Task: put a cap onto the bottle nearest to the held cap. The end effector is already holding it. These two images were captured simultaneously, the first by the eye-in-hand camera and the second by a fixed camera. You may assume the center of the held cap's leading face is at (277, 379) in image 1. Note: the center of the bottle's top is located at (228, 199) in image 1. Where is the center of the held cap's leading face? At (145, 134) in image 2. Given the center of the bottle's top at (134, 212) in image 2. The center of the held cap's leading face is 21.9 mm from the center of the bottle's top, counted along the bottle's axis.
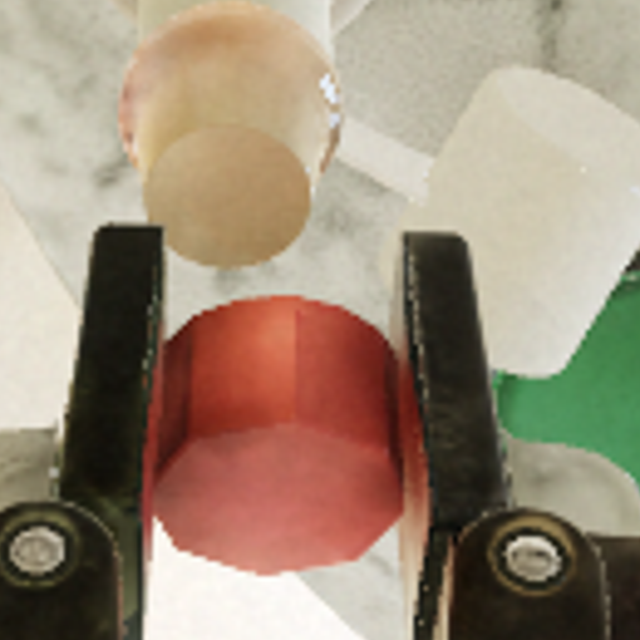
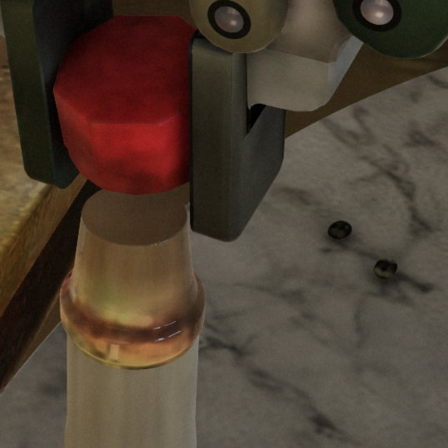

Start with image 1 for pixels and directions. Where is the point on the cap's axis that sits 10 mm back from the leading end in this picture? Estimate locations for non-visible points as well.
(276, 462)
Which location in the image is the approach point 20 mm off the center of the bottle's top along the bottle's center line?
(223, 302)
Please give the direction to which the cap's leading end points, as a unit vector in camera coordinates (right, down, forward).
[0.00, -0.68, 0.73]
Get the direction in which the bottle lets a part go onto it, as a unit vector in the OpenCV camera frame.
[-0.01, -0.48, 0.88]
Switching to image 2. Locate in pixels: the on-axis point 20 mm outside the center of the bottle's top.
(136, 113)
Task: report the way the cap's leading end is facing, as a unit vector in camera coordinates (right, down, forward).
[0.12, 0.72, 0.68]
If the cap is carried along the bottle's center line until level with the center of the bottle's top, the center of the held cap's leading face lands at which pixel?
(143, 246)
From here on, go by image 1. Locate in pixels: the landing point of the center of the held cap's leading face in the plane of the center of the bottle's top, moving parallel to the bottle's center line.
(276, 260)
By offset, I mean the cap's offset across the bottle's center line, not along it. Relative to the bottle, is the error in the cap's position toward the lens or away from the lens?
Away from the lens
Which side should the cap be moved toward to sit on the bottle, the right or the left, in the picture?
left
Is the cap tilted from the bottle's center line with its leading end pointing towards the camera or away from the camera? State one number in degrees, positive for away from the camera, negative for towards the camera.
-15
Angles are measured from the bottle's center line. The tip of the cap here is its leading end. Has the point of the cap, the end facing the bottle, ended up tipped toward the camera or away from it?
Toward the camera
